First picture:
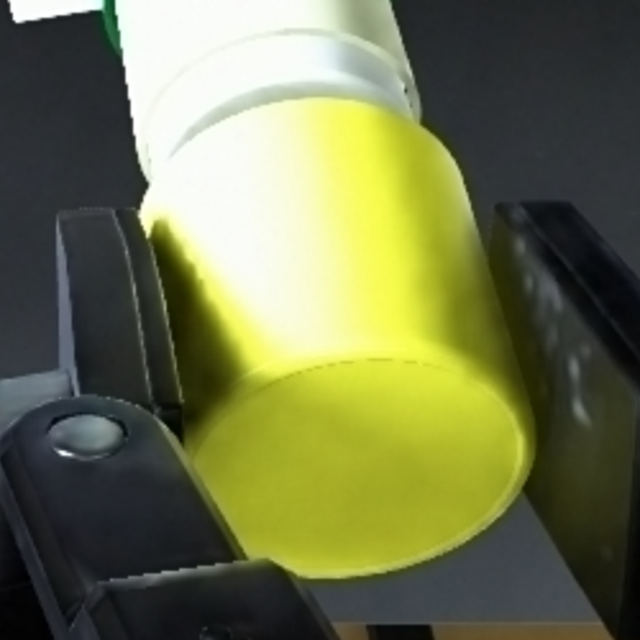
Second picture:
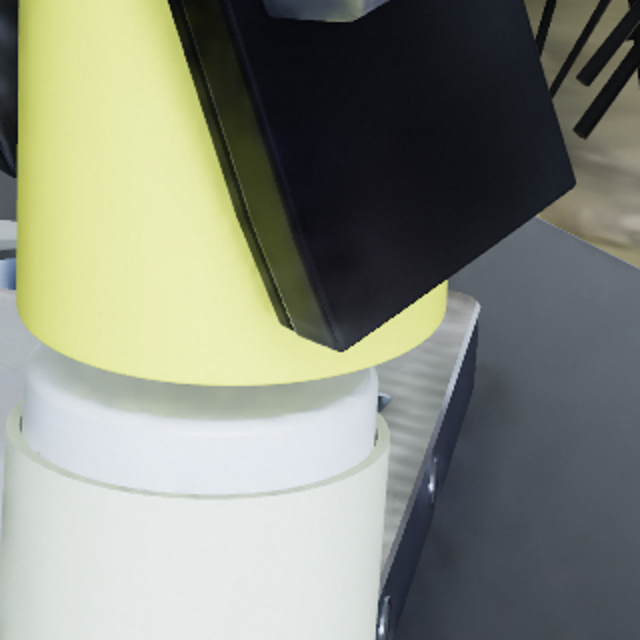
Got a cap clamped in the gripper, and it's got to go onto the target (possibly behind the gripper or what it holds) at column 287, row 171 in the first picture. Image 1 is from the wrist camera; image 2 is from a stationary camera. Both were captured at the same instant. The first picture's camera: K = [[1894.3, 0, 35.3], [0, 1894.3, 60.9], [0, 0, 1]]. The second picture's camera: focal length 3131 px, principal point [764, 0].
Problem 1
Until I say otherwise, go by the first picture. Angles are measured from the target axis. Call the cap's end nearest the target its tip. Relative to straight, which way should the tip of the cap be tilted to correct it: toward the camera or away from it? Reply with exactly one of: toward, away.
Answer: toward
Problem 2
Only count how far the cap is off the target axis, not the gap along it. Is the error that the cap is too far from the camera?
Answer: Yes
